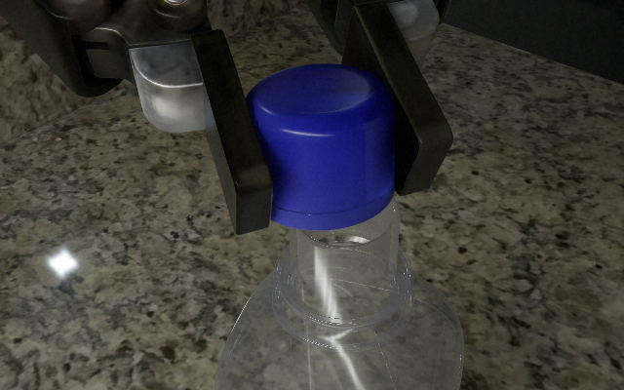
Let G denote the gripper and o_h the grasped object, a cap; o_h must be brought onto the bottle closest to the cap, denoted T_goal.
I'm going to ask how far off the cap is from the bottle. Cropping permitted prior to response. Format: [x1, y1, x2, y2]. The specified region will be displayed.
[190, 70, 450, 330]
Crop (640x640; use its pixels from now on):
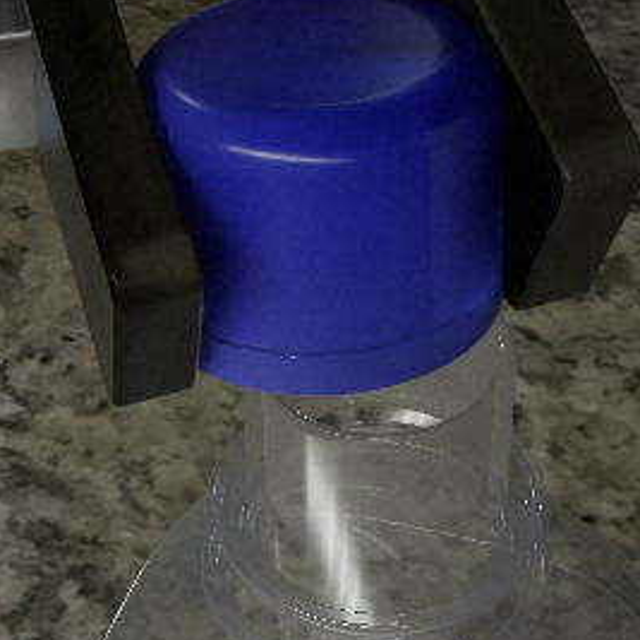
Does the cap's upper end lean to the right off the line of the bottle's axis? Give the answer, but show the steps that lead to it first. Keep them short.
Bottom at (326, 291)
20 mm back along its center line: (315, 84)
If it were straight, that would be at (324, 95)
The difference has a component of 9.2 px to the left
At about 12.43 px/mm, that's 9.2 / 12.43 = 0.7 mm
Its upper end leans asin(0.7 / 20) = 2° that way, so its bottom points to the right
=> no
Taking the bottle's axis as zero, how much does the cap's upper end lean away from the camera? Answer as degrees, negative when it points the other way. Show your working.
Bottom at (326, 291)
20 mm back along its center line: (315, 84)
If it were straight, that would be at (324, 95)
The difference has a component of 11.1 px further from the camera
At about 6.65 px/mm, that's 11.1 / 6.65 = 1.7 mm
Its upper end leans asin(1.7 / 20) = 5° that way, so its bottom points nearer to the camera
=> +5
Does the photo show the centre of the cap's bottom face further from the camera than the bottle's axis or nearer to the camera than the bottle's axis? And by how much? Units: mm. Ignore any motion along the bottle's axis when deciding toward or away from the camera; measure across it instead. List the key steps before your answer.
Bottom at (326, 291), bottle at (378, 351)
Gap along the axis ≈ 8.1 mm
Pushed straight on, it lands at (327, 361)
Its miss has a component of 10.1 px nearer to the camera
Scale that way ≈ 7.23 px/mm
Offset = 10.1 / 7.23 = 1.4 mm
=> 1.4 mm nearer
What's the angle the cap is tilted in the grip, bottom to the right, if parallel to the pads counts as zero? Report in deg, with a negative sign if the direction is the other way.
-1
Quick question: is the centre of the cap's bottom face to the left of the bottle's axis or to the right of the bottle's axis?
left
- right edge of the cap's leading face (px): (503, 285)
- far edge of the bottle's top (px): (376, 265)
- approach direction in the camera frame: [0.02, 0.78, 0.63]
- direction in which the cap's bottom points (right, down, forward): [0.06, 0.82, 0.56]
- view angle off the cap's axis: 56°
